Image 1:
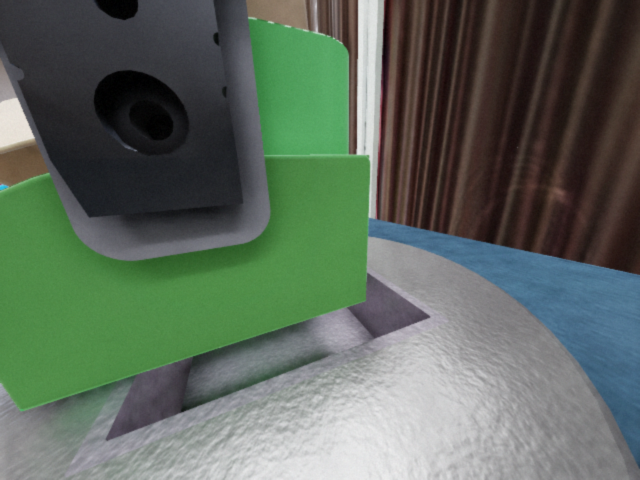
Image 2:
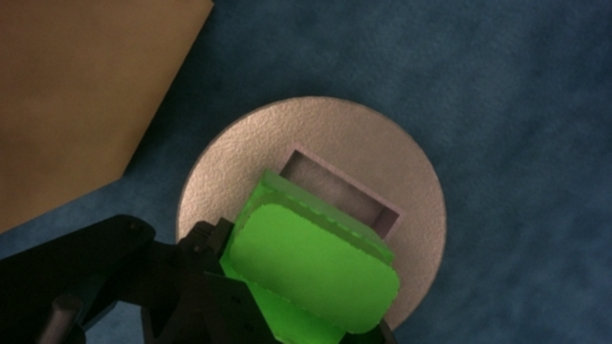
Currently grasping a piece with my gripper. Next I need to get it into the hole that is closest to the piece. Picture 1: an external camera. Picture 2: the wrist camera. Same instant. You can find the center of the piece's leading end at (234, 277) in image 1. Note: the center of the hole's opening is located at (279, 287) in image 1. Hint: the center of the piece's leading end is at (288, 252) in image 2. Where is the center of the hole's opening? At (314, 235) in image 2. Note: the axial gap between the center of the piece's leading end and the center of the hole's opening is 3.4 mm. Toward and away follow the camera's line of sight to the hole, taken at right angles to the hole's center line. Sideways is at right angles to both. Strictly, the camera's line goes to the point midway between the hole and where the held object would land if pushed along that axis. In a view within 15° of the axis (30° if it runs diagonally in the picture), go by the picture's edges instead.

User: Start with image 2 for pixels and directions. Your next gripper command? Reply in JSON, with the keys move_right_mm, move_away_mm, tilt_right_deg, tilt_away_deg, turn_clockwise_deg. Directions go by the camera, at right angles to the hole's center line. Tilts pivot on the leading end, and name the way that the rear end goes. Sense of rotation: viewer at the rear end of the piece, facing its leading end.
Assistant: {"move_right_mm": 14.5, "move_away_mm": -5.2, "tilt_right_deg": -1, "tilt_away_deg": 0, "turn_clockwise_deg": 2}
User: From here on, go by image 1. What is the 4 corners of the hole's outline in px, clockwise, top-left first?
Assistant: (187, 269), (327, 244), (431, 317), (103, 442)
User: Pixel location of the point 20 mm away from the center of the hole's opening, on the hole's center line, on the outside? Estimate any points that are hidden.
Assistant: (272, 229)
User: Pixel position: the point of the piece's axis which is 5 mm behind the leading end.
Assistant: (231, 264)
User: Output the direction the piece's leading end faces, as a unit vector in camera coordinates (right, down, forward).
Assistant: [0.04, 0.95, 0.31]
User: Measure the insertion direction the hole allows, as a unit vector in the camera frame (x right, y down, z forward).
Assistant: [0.04, 0.95, 0.30]
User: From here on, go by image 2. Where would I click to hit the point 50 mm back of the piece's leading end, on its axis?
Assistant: (293, 302)
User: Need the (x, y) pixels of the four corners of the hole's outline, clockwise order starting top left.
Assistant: (295, 148), (400, 214), (332, 314), (227, 255)
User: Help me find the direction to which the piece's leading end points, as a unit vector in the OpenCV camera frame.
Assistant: [-0.08, -0.15, 0.99]
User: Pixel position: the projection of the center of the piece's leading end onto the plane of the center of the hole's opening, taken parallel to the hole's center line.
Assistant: (288, 249)
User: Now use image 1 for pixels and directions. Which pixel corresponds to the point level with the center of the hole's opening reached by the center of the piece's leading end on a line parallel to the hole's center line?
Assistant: (235, 286)
